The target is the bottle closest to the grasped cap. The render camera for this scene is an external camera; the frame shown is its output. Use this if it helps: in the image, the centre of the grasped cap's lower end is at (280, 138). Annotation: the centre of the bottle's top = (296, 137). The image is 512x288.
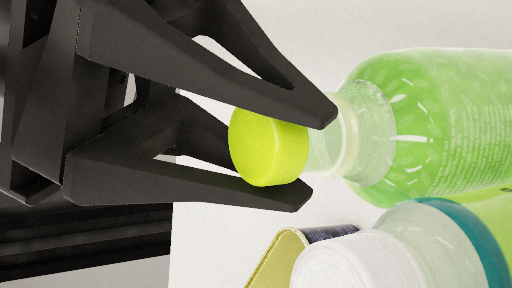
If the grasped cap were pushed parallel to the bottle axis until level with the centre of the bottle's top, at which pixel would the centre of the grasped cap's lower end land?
(315, 135)
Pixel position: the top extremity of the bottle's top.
(293, 101)
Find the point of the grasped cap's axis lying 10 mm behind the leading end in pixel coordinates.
(255, 141)
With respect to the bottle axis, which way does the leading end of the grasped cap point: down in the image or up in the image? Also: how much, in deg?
Up, 1.3°
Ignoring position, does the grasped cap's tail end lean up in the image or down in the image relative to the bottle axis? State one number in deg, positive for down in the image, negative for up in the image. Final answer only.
+1.3
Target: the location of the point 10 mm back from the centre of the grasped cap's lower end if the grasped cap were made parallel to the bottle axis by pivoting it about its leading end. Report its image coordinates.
(255, 140)
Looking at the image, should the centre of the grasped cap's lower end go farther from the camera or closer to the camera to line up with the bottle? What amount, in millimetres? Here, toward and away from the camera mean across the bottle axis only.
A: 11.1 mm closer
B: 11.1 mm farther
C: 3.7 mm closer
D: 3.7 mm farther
B
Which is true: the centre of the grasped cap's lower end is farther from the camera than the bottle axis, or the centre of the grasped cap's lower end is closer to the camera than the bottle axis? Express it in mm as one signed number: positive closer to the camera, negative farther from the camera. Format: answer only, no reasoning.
+11.1
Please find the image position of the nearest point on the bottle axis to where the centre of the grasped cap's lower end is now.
(261, 140)
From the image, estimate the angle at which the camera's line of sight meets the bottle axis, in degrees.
53.9°
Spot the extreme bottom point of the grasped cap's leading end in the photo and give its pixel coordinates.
(284, 183)
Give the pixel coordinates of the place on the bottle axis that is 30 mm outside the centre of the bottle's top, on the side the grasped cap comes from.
(223, 143)
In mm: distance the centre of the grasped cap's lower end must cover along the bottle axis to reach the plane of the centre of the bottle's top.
14.7 mm
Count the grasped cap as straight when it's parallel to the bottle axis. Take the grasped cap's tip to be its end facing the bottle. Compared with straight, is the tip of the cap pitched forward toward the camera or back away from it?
The tip is pitched back away from the camera.
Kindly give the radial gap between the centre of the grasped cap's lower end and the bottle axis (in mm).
11.1 mm
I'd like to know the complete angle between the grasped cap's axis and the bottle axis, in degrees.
2.1°
